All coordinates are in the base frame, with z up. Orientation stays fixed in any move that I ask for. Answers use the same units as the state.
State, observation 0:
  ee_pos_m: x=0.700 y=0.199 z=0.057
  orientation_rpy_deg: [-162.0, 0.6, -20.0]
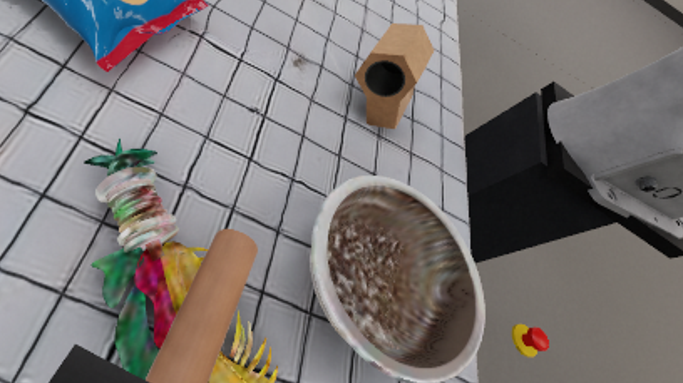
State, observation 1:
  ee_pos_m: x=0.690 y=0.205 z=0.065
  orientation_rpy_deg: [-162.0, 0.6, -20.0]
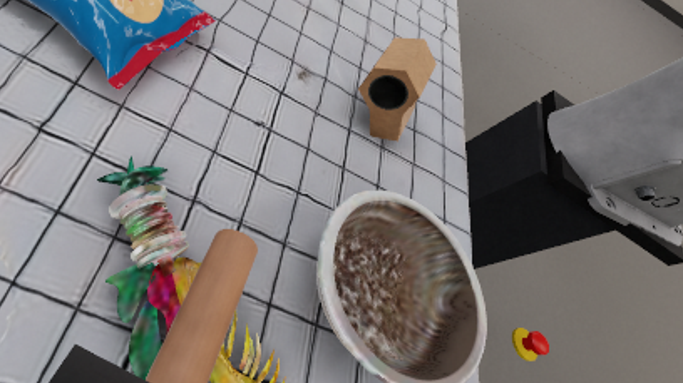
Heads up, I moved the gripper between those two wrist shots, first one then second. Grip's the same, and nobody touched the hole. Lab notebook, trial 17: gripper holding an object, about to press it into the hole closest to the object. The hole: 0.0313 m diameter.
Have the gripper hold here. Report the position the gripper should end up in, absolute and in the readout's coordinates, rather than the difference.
x=0.690 y=0.205 z=0.065
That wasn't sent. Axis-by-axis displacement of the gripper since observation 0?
x=-0.010 y=0.006 z=0.008
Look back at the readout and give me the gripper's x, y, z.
x=0.690 y=0.205 z=0.065
